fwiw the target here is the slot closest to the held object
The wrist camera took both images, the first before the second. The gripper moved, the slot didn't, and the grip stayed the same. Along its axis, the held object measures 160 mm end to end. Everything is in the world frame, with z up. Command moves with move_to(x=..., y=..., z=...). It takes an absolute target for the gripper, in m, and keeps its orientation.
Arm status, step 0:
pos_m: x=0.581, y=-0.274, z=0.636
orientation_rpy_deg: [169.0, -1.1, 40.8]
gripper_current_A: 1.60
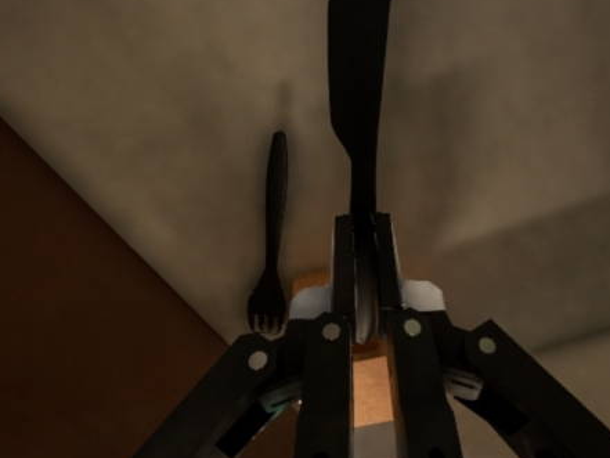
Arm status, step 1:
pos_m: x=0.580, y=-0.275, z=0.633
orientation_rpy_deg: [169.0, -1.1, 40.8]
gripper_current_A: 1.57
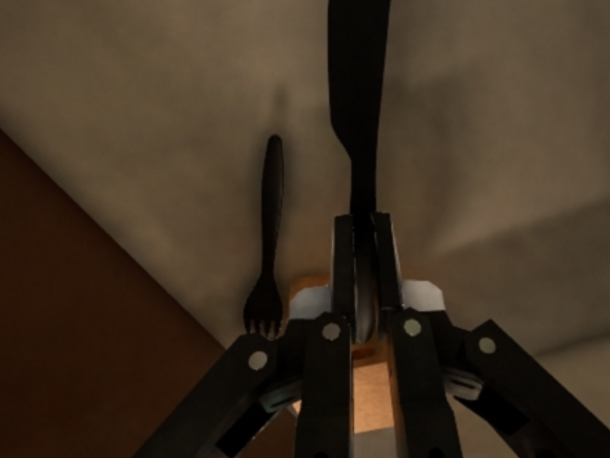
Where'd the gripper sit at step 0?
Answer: x=0.581, y=-0.274, z=0.636
